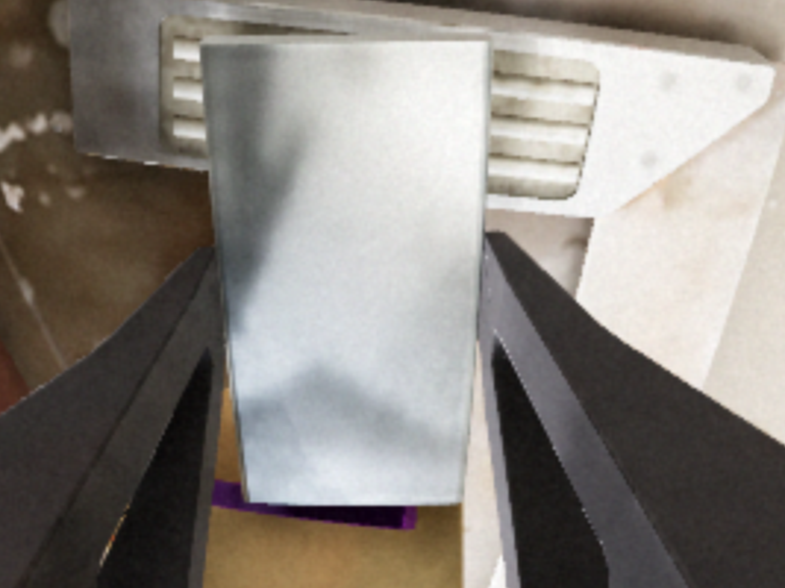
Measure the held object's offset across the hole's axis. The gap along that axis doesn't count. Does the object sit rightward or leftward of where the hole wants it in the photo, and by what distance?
Rightward, 10 mm
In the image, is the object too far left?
No
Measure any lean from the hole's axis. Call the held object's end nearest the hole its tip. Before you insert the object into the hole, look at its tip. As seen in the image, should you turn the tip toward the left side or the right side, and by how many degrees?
The left side, 4 degrees
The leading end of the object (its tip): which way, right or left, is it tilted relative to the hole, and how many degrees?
Right, 4°
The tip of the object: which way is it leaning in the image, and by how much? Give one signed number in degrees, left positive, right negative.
-4°
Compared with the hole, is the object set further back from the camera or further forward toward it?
Further forward
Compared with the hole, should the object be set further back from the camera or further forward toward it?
Further back
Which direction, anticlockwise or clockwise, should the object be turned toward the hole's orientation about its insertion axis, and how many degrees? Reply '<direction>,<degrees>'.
clockwise,5
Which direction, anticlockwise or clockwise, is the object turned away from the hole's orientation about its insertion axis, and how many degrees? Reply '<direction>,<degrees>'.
anticlockwise,5
